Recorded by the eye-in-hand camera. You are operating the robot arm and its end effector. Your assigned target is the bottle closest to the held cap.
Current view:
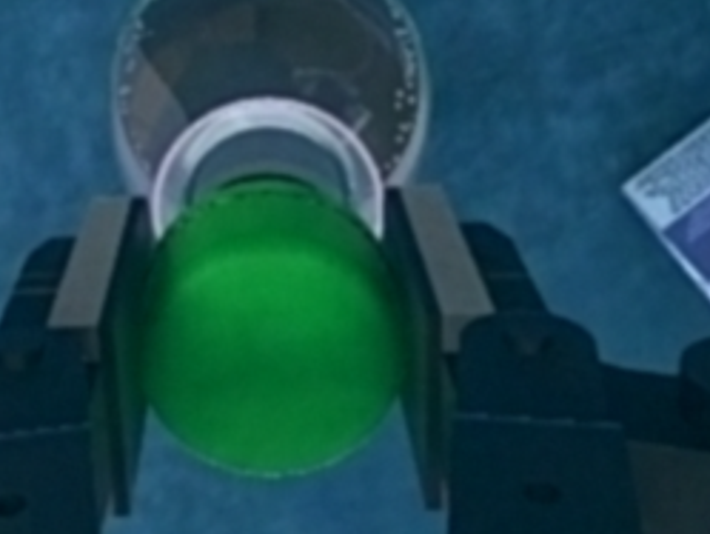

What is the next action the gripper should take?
Tilt the held cap's rear end 4.0° toward the viewer, pivoting on its leading end. Move the held cap 2 mm toward the viewer. Then guide it straight on.
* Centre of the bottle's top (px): (267, 252)
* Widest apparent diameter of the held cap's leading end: 251 px
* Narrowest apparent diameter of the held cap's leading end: 225 px
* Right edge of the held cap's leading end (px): (394, 296)
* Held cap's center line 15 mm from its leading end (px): (271, 358)
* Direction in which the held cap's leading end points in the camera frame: [0.03, -0.32, 0.95]
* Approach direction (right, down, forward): [0.05, -0.25, 0.97]
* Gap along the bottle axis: 11 mm
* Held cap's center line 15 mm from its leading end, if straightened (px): (268, 349)
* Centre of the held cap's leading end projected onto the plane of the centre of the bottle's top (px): (268, 264)
